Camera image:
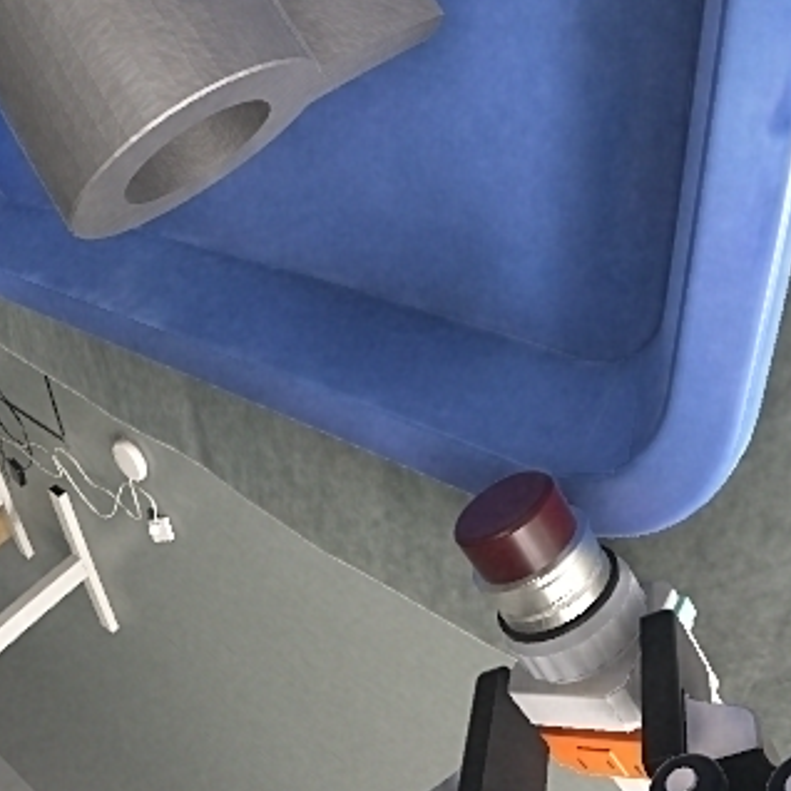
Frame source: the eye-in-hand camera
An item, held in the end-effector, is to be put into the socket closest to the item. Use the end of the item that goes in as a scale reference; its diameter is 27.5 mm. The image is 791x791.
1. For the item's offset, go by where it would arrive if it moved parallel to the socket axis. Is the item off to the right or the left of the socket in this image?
The right
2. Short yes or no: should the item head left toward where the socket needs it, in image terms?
Yes
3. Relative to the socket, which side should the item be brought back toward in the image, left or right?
Left
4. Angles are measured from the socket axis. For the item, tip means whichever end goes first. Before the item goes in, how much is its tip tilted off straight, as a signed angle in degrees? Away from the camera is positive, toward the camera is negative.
-11°
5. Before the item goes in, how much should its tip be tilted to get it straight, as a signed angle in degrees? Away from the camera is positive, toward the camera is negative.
+11°
